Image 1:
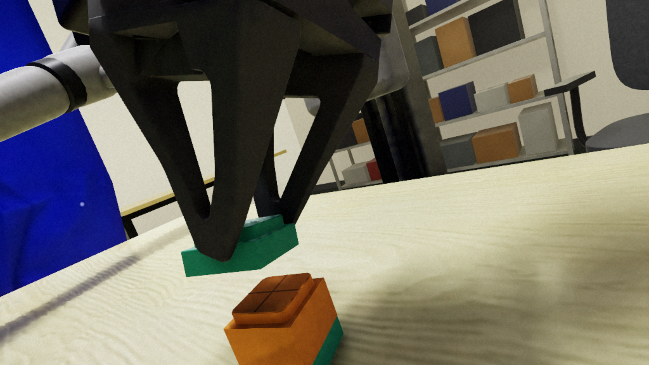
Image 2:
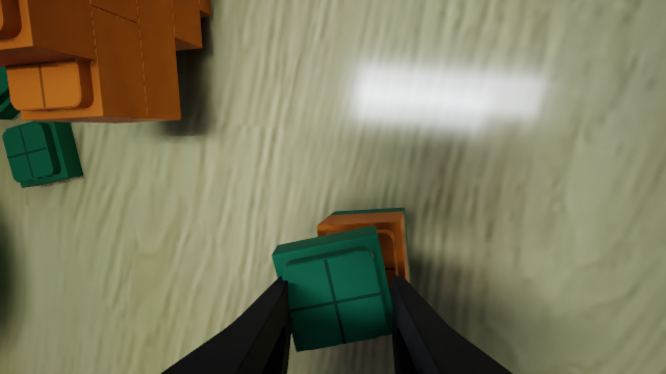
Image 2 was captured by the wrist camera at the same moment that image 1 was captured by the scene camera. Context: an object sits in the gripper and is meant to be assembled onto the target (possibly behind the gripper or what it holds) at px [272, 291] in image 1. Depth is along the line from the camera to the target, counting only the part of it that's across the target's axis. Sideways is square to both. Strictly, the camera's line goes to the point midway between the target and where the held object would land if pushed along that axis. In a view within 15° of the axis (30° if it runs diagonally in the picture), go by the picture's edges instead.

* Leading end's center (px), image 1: [246, 259]
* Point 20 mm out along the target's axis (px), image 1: [254, 248]
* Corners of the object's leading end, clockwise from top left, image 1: [185, 277], [237, 252], [299, 244], [260, 269]
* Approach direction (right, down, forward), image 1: [0.32, 0.93, 0.17]
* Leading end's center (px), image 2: [336, 281]
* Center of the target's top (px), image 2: [359, 269]
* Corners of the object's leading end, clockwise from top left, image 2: [276, 245], [375, 224], [394, 317], [299, 335]
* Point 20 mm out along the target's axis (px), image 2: [348, 291]
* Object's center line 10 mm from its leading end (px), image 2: [335, 295]
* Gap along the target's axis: 17 mm
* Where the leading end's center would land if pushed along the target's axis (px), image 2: [347, 264]
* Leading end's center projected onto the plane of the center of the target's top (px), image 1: [262, 298]
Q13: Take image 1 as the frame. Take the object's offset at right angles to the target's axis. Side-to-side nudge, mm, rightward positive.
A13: 4 mm
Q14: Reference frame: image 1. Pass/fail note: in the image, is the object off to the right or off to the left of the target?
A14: Off to the left
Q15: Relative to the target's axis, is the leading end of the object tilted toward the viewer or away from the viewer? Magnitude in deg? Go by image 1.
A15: Toward, 7 deg
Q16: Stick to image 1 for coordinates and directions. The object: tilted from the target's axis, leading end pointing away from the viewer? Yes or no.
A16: No
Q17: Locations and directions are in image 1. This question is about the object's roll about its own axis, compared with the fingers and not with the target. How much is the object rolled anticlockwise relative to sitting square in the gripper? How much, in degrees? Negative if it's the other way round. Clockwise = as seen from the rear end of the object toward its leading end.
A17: 12
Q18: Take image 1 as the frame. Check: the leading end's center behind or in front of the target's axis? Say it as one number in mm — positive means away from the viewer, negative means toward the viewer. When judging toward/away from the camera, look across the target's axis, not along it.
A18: -2
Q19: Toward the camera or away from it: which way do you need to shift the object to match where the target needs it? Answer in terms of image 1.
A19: Away
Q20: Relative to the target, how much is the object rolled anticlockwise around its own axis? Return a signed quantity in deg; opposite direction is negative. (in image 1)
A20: 6
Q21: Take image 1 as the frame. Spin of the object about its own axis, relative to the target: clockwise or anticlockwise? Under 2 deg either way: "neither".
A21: Anticlockwise
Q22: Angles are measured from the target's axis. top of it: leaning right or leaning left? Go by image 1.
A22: right
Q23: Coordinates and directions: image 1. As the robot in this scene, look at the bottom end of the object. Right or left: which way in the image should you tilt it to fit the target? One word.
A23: right
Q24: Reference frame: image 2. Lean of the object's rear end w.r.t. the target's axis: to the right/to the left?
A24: Right
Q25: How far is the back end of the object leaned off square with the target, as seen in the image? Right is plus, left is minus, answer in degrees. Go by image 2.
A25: 11°
